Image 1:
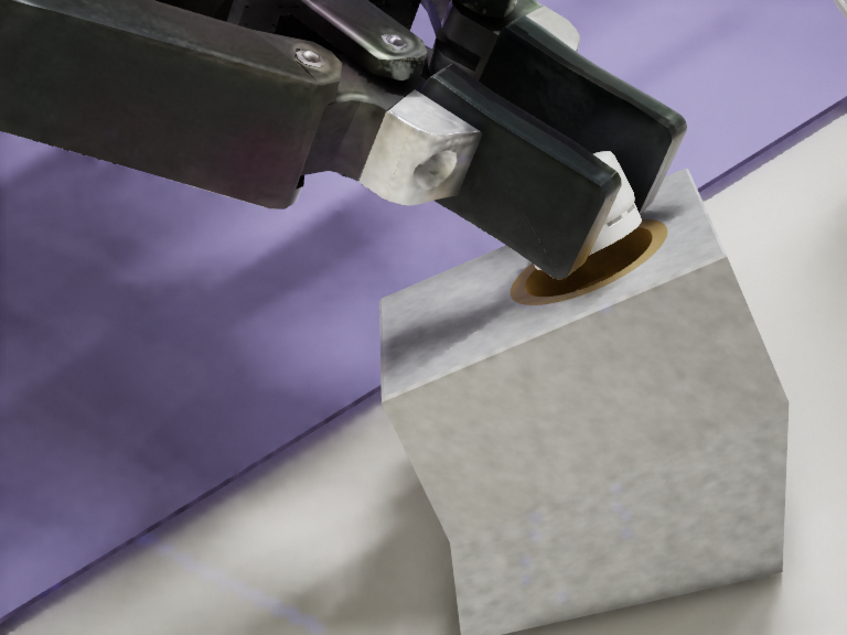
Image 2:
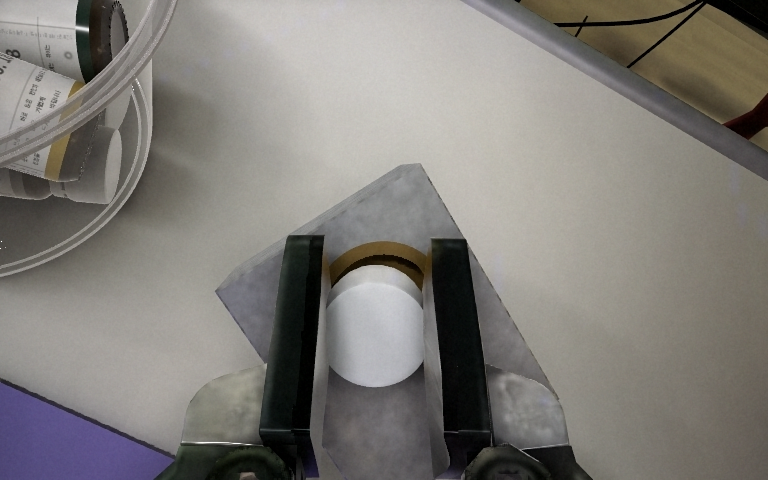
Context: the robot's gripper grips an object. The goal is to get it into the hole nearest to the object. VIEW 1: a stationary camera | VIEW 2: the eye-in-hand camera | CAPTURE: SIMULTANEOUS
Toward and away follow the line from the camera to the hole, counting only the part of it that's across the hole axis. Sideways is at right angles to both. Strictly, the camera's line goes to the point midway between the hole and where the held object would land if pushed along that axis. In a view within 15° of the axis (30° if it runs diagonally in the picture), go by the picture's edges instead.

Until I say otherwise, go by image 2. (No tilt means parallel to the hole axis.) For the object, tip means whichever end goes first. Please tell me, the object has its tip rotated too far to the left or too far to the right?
Too far to the right.
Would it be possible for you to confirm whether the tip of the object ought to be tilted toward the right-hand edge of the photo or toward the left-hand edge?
It ought to be tilted toward the left-hand edge.
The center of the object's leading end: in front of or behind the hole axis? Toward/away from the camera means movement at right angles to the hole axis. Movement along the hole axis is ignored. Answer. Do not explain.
in front
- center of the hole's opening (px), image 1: [588, 261]
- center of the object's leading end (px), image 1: [588, 244]
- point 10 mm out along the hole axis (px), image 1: [566, 212]
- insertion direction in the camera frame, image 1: [0.41, 0.85, 0.32]
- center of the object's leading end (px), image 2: [376, 311]
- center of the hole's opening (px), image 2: [382, 310]
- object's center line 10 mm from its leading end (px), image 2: [375, 329]
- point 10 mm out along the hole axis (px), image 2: [388, 322]
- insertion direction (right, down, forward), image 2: [-0.12, -0.12, 0.99]
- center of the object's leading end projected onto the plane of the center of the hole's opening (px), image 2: [374, 308]
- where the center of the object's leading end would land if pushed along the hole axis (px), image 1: [594, 256]
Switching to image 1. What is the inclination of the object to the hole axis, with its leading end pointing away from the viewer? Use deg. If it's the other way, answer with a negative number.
-9
